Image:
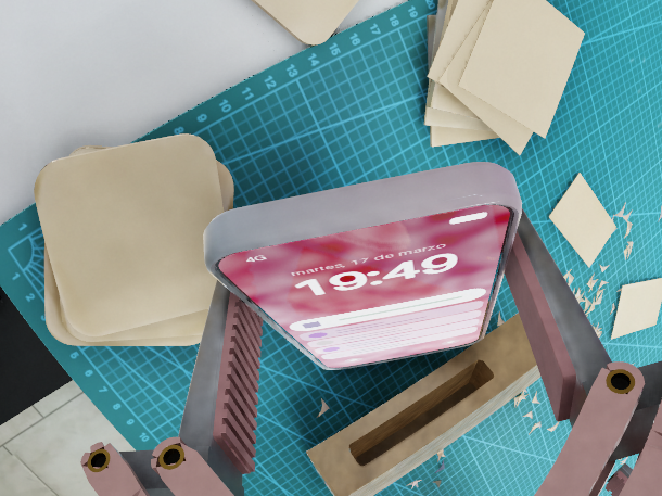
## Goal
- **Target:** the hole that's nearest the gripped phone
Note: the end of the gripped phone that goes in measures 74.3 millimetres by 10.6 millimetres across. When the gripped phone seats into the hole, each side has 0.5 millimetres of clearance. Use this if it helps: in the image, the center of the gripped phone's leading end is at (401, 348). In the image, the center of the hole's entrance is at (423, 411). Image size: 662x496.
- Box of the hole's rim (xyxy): [346, 357, 495, 467]
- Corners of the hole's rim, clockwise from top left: (346, 446), (480, 357), (495, 376), (360, 467)
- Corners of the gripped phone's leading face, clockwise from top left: (333, 348), (466, 324), (471, 346), (337, 371)
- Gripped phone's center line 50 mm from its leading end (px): (393, 321)
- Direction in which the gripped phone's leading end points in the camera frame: [0.09, 0.43, 0.90]
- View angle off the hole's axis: 17°
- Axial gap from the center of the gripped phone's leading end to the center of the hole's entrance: 7.5 mm
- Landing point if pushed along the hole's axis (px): (401, 354)
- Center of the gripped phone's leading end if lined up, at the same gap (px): (424, 406)
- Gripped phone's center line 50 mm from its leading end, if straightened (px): (406, 297)
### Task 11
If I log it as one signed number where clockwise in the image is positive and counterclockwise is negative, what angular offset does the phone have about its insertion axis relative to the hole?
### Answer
25°
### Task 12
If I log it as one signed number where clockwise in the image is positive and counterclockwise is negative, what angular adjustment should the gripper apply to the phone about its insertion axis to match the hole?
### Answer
-25°
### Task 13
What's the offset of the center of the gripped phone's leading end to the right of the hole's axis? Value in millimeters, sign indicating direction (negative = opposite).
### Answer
-14.4
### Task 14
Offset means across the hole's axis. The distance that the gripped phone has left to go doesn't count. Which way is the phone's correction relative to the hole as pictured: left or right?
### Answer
Right
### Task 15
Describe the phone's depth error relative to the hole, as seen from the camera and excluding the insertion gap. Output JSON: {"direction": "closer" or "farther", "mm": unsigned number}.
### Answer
{"direction": "farther", "mm": 26.3}
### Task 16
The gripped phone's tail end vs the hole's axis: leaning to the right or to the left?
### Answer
Left
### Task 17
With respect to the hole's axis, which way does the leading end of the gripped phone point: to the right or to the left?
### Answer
Right
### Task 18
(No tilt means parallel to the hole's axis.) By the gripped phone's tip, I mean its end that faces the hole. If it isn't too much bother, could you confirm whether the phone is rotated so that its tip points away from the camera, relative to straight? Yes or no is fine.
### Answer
Yes
